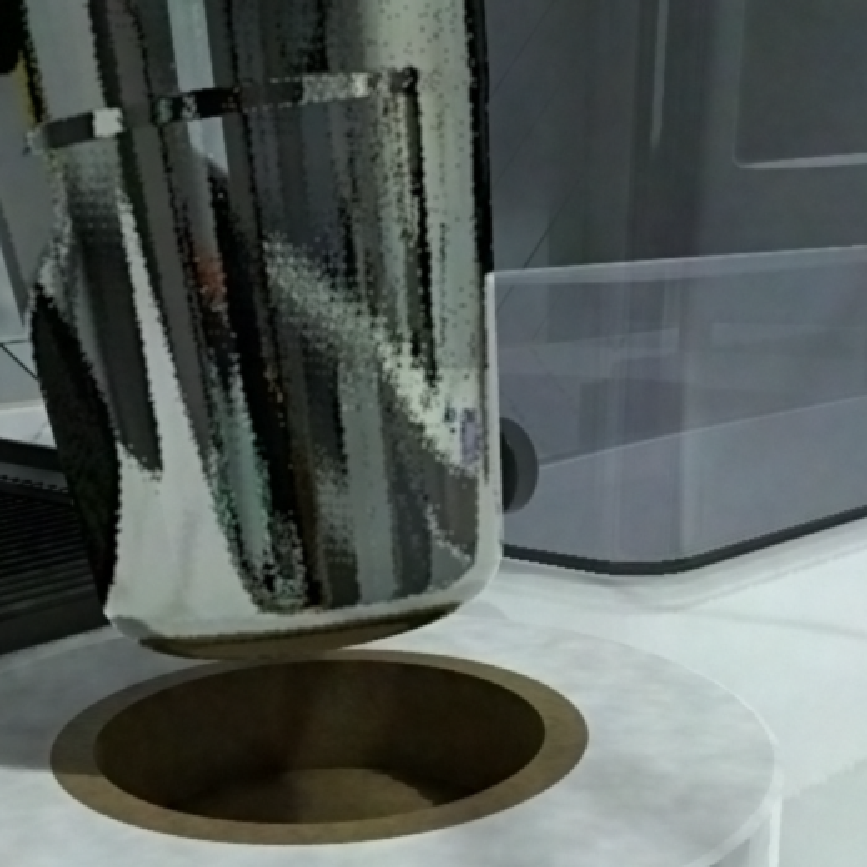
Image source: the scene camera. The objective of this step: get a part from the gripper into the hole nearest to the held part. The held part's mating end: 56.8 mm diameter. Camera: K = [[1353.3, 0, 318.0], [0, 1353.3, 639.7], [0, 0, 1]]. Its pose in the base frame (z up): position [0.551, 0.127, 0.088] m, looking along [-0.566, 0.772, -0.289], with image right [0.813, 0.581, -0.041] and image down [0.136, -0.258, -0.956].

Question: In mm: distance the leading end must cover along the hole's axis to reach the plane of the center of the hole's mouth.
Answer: 14.6 mm
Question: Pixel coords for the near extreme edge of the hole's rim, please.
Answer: (323, 823)
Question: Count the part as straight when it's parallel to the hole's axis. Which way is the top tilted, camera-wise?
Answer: Away from the camera.
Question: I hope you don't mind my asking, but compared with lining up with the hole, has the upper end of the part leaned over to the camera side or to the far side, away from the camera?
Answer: Far side
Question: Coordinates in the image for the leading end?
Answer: (309, 615)
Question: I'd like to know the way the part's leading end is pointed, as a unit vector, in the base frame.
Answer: [0.11, 0.02, -0.99]
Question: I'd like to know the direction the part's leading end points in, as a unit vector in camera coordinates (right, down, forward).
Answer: [0.14, 0.96, 0.24]
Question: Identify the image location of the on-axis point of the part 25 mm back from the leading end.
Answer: (282, 431)
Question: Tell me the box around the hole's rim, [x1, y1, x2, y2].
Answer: [94, 660, 544, 823]
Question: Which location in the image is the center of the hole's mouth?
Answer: (319, 728)
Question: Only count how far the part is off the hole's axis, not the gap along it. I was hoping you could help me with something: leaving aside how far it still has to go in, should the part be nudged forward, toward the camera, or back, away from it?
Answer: forward
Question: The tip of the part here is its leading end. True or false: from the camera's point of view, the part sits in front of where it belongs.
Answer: False
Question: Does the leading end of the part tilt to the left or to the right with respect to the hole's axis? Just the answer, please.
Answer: right
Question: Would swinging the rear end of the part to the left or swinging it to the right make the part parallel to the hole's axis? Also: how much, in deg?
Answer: 6° right
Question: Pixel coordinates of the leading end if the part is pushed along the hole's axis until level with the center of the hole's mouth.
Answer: (313, 717)
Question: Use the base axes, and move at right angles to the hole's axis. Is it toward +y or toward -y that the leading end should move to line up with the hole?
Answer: -y
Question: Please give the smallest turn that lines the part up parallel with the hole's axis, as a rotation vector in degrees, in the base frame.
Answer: [-1, 6, 0]
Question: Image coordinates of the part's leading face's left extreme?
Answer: (133, 640)
